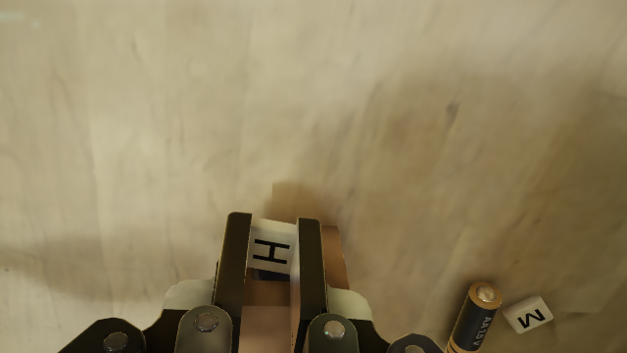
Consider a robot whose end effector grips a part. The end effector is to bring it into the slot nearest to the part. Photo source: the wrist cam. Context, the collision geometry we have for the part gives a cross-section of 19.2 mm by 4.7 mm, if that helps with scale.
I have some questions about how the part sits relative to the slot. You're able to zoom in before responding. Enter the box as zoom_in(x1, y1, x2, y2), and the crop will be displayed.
zoom_in(200, 160, 370, 330)
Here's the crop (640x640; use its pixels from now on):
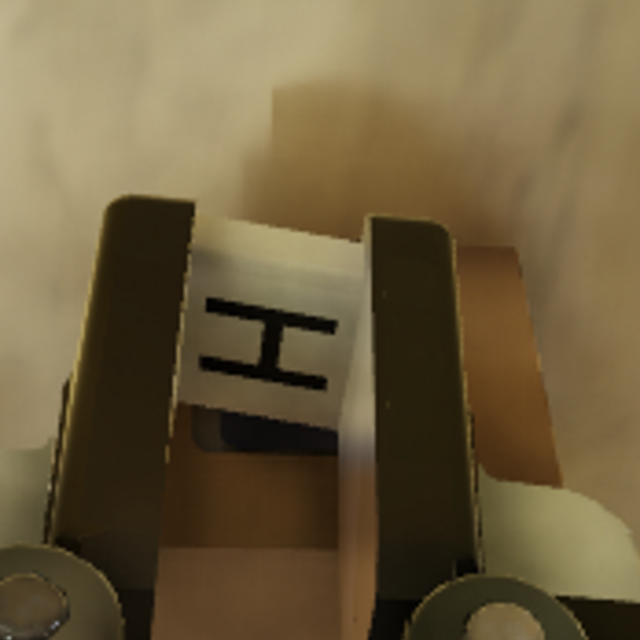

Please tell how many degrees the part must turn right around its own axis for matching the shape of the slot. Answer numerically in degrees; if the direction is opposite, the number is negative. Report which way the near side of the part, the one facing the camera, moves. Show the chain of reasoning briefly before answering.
Across its leading end, its midline runs from [154, 382] to [363, 420]
Matched to the slot, that would run from [151, 397] to [364, 404]
So it's rolled about 11° left
So: +11

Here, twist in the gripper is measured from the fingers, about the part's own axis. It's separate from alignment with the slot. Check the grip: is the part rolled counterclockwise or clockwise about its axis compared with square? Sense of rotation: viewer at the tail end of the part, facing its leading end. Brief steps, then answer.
Across its leading end, its midline runs from [154, 382] to [363, 420]
Square in the fingers, that would run from [152, 393] to [364, 409]
So it's rolled about 8° clockwise
So: Clockwise

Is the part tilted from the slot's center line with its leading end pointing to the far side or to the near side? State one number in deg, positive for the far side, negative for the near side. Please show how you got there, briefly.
Leading end at [259, 401]
10 mm back along its center line: [270, 323]
If it were straight, that would be at [270, 321]
The difference has a component of 1.6 px to the near side
At about 8.26 px/mm, that's 1.6 / 8.26 = 0.2 mm
Its tail end leans asin(0.2 / 10) = 1° that way, so its leading end points to the far side
So: +1
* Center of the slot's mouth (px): [333, 423]
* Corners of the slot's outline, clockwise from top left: [220, 394], [440, 402], [447, 453], [220, 446]
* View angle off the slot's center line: 42 deg
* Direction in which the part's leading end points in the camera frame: [-0.15, 0.79, 0.60]
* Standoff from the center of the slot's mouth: 2.4 mm
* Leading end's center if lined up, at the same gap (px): [336, 406]
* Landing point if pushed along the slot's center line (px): [256, 419]
